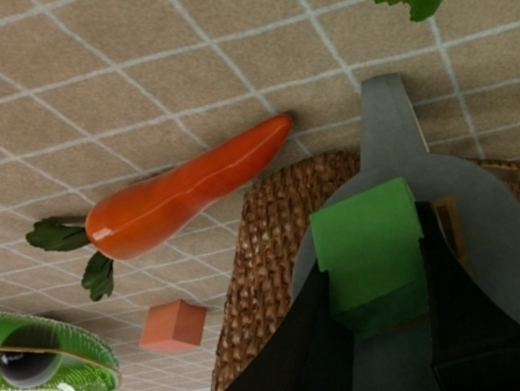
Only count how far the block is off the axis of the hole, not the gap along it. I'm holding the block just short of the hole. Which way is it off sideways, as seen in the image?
Left.

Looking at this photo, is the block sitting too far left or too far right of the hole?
It's sitting too far left.

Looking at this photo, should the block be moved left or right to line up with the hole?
It should be moved right.

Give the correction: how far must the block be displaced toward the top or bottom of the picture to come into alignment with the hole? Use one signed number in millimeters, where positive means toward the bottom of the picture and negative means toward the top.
-4.1 mm

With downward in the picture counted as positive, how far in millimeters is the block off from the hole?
+4.1 mm

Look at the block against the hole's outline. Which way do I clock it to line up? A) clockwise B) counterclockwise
A

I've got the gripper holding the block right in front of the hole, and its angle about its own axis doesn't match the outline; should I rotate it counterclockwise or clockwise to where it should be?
Rotate it 8.1° clockwise.

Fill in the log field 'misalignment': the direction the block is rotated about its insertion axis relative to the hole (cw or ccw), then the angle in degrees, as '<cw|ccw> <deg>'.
ccw 8.1

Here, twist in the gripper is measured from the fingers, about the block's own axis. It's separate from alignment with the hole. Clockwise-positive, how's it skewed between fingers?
-8.2°

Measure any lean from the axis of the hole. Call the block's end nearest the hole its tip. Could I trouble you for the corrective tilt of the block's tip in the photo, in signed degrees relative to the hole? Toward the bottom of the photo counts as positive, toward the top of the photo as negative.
+1.8°
